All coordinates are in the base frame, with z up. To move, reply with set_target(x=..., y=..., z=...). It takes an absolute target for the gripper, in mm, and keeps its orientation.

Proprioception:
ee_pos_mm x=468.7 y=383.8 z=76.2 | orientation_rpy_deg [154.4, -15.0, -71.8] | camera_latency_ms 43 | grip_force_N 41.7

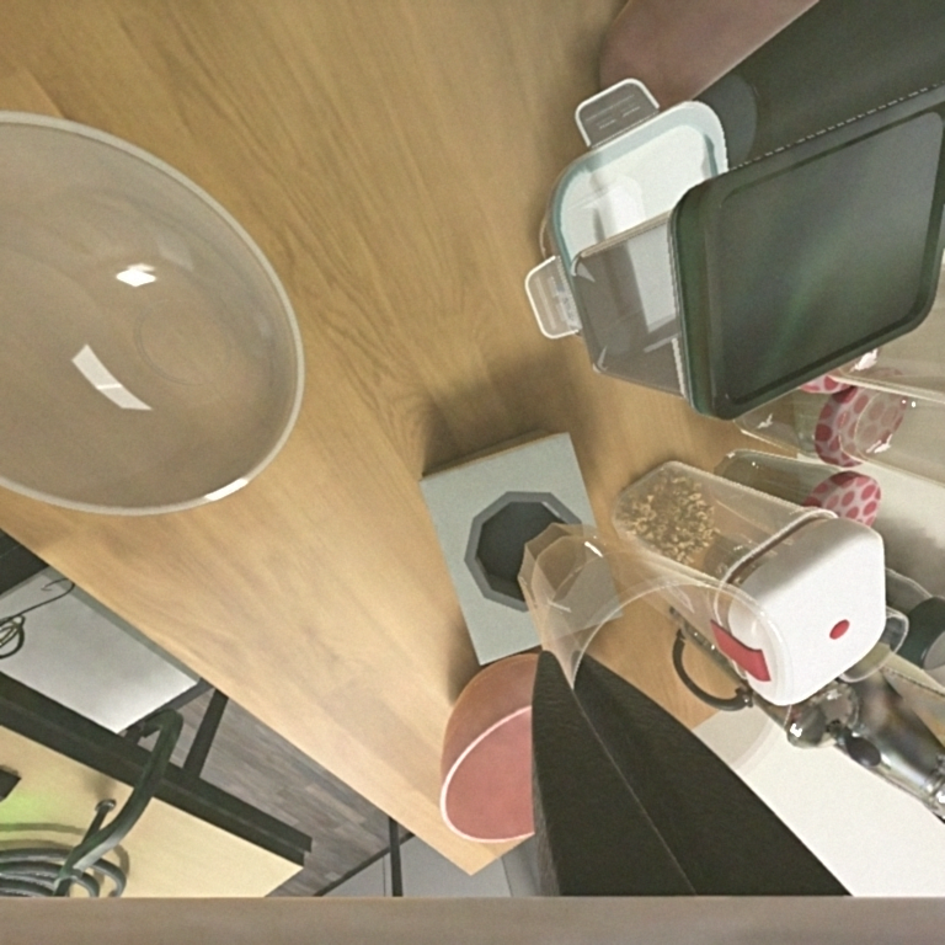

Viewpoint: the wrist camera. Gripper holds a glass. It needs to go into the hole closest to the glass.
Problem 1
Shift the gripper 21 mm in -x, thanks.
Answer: set_target(x=447.7, y=383.8, z=76.2)
